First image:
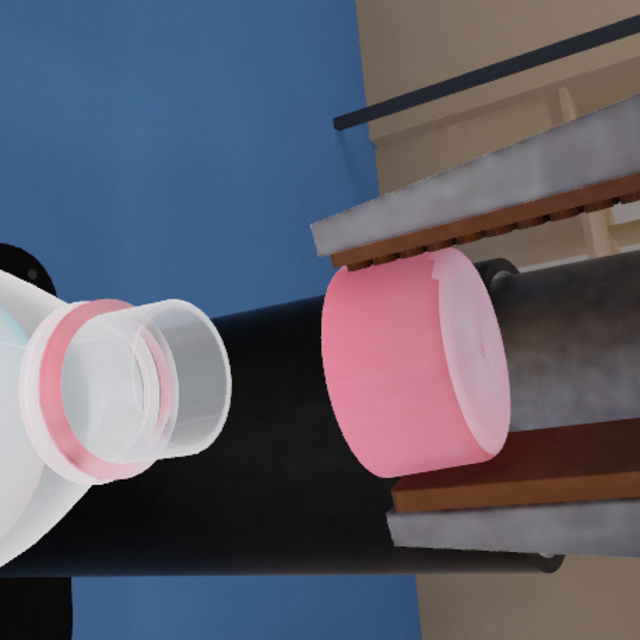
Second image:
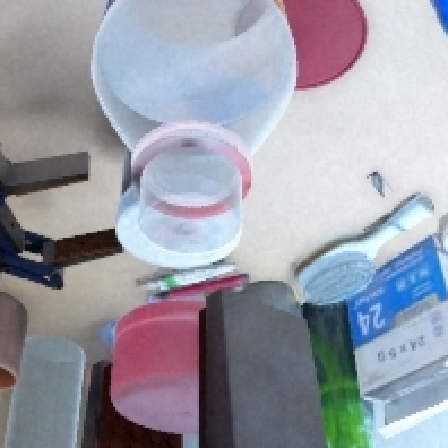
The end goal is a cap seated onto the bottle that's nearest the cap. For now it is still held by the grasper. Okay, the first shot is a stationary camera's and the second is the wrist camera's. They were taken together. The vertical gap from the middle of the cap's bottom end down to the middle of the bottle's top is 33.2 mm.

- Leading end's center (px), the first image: [371, 368]
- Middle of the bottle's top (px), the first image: [183, 375]
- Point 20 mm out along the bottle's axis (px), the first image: [283, 358]
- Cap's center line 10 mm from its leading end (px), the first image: [434, 356]
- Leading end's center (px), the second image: [191, 337]
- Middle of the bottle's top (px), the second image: [190, 225]
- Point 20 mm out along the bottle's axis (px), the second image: [188, 295]
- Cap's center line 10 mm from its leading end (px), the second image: [188, 381]
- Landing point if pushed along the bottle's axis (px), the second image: [193, 214]
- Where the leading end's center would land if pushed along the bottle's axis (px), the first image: [196, 395]

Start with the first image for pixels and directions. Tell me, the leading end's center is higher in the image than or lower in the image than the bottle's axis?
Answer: Lower

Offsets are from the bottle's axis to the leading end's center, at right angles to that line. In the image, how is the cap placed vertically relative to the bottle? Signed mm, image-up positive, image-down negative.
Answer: -3.5 mm

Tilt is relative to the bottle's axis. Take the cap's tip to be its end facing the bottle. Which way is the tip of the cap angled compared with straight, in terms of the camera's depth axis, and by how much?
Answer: Toward the camera, 2°

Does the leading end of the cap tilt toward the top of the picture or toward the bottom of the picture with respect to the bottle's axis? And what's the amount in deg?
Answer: 1° down

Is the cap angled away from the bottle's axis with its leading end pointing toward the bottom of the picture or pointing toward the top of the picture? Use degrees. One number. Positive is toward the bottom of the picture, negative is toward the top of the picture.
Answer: 1

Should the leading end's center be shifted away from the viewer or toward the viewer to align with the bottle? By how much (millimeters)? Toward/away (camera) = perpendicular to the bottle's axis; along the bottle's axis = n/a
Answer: 2.7 mm toward

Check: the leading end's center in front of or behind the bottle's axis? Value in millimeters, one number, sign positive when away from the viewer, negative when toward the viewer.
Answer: 2.7

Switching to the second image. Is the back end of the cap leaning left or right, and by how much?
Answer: Left, 3°

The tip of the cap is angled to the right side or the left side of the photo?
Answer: It is angled to the right side.
